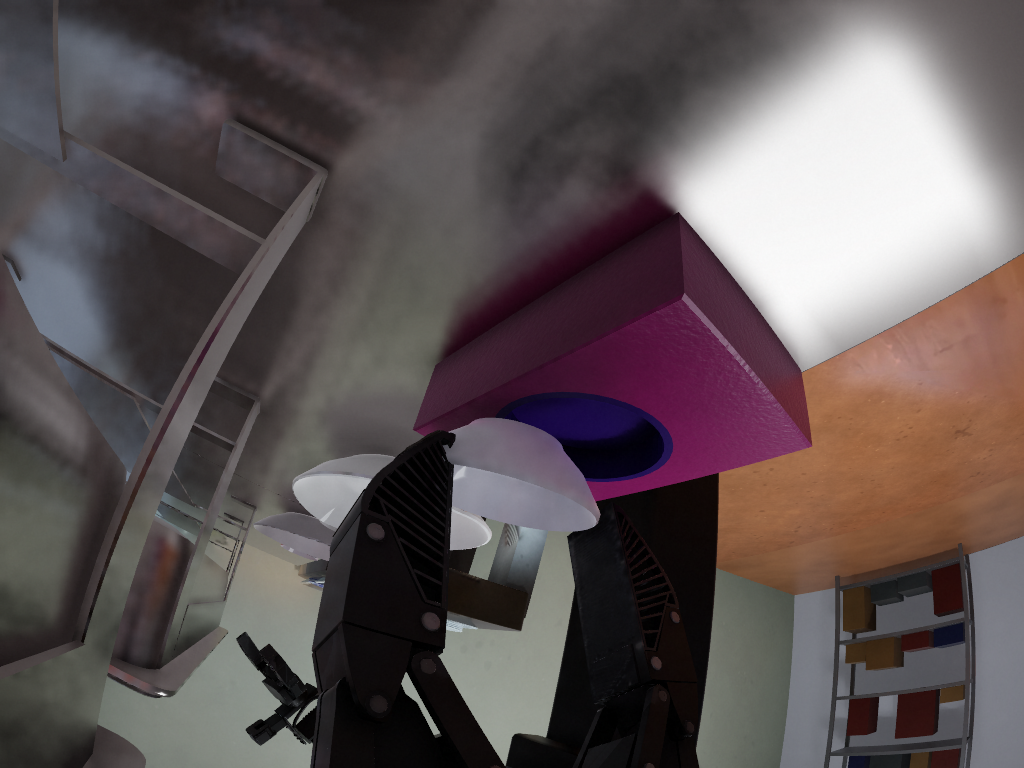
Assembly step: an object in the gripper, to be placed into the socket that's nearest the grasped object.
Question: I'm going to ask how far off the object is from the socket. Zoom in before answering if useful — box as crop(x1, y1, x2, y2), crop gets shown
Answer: crop(340, 160, 780, 600)
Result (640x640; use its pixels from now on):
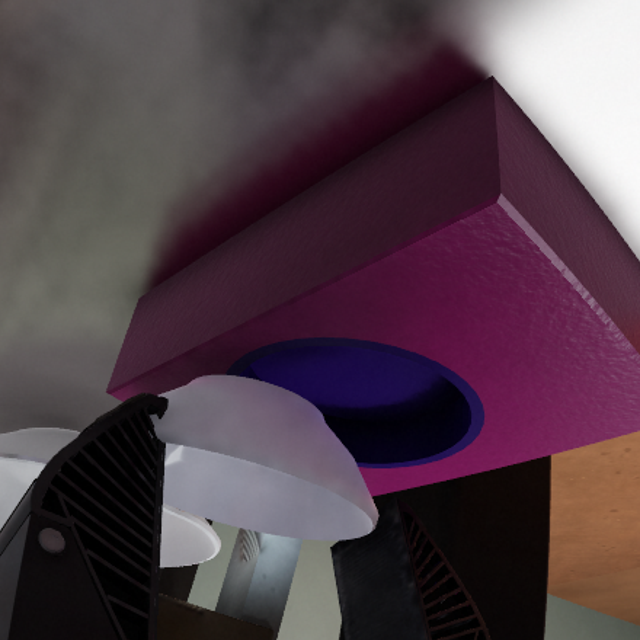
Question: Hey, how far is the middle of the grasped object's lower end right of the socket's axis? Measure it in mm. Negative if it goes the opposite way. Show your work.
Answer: Leading end at [255, 407], socket at [351, 413]
Gap along the axis ≈ 7.2 mm
Pushed straight in, it lands at [260, 383]
Its miss has a component of 94.9 px left
Scale that way ≈ 3.85 px/mm
Offset = 94.9 / 3.85 = 24.6 mm
Answer: -24.6
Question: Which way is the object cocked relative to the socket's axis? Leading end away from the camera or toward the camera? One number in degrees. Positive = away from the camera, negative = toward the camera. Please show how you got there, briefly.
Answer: If it were straight, the object would be seen about 63° from end-on
It's seen about 69° from end-on
Its rear end leans 69 - 63 = 6° away from the camera, so its leading end points toward the camera
Answer: -6
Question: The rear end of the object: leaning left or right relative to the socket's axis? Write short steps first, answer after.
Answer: Leading end at [255, 407]
20 mm back along its center line: [234, 482]
If it were straight, that would be at [238, 480]
The difference has a component of 4.4 px left
At about 4.17 px/mm, that's 4.4 / 4.17 = 1.1 mm
Its rear end leans asin(1.1 / 20) = 3° that way, so its leading end points right
Answer: left
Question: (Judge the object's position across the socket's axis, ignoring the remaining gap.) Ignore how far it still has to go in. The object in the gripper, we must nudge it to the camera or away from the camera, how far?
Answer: Away from the camera, 7.2 mm.
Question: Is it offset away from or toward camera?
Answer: Toward
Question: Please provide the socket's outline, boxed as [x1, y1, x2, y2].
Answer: [234, 345, 471, 463]
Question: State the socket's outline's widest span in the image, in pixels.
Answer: 239 px
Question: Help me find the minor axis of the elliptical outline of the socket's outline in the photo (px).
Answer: 114 px
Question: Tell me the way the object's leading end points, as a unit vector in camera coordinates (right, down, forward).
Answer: [0.25, -0.86, 0.45]
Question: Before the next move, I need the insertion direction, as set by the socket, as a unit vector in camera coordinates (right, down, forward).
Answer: [0.20, -0.81, 0.55]
